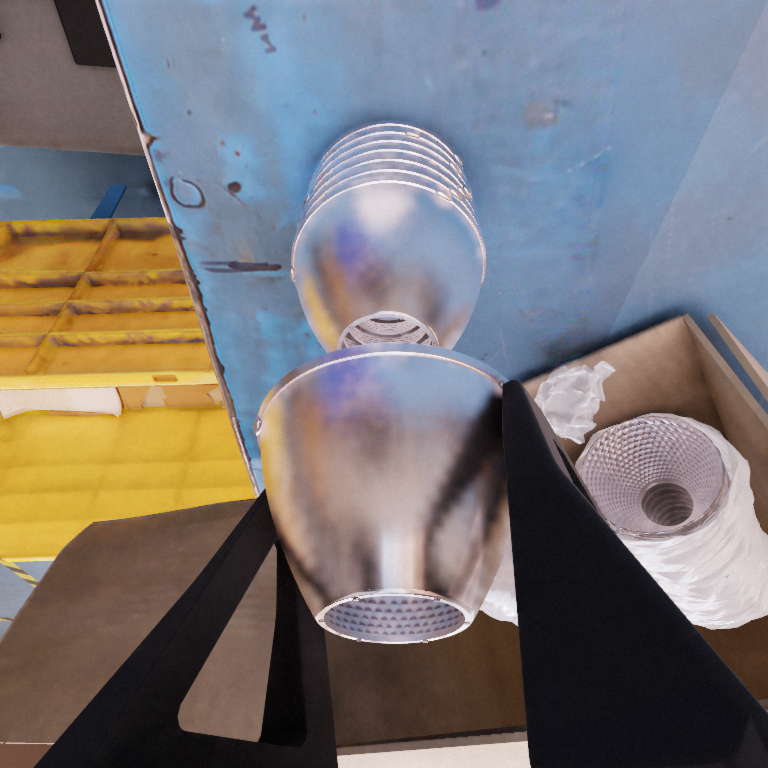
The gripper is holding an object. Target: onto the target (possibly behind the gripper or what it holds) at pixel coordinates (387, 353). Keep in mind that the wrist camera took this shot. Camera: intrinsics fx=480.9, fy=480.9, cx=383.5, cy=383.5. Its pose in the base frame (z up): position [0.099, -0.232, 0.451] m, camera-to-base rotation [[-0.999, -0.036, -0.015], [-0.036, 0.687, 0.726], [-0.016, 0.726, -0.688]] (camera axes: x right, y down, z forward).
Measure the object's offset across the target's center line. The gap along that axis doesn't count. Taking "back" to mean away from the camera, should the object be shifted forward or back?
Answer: forward
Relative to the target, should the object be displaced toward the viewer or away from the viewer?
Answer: Toward the viewer
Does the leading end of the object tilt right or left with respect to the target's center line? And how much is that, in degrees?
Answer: 0°
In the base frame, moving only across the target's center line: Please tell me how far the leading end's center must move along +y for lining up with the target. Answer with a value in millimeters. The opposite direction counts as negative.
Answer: -2.8
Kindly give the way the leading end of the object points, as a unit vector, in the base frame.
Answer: [0.01, 0.00, -1.00]
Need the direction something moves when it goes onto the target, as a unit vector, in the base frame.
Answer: [0.00, 0.00, -1.00]
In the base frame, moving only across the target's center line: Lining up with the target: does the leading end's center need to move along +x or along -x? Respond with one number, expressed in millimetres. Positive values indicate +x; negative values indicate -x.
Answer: +2.1
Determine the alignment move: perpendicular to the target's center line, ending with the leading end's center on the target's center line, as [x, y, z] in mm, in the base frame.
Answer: [2.1, -2.8, 0.0]
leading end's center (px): (393, 441)
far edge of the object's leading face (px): (392, 508)
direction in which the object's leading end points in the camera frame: [0.01, -0.73, 0.68]
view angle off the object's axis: 54°
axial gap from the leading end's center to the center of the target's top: 31.2 mm
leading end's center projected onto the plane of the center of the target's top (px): (393, 360)
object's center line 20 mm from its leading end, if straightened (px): (393, 509)
